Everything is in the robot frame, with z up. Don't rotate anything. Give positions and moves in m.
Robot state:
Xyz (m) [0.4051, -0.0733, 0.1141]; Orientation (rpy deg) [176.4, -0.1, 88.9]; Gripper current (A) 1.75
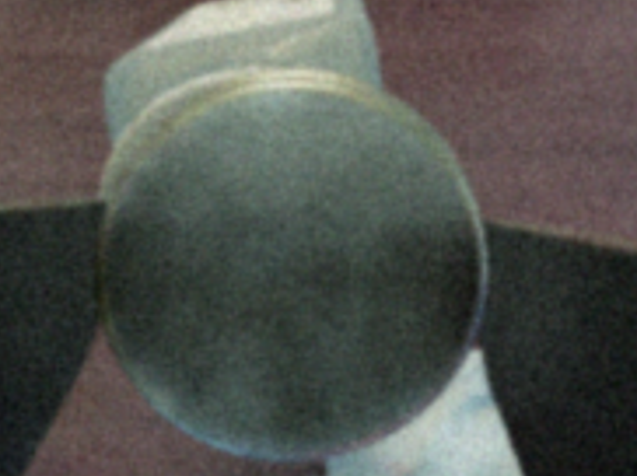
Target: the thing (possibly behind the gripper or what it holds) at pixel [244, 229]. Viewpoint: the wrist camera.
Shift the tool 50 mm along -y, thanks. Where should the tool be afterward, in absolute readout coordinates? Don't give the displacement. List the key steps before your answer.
Now at [0.4051, -0.0733, 0.1141]
Move by [0.0000, -0.0500, 0.0000]
x: 0.4051 + 0.0000 = 0.4051
y: -0.0733 - 0.0500 = -0.1233
z: 0.1141 + 0.0000 = 0.1141
Final answer: [0.4051, -0.1233, 0.1141]
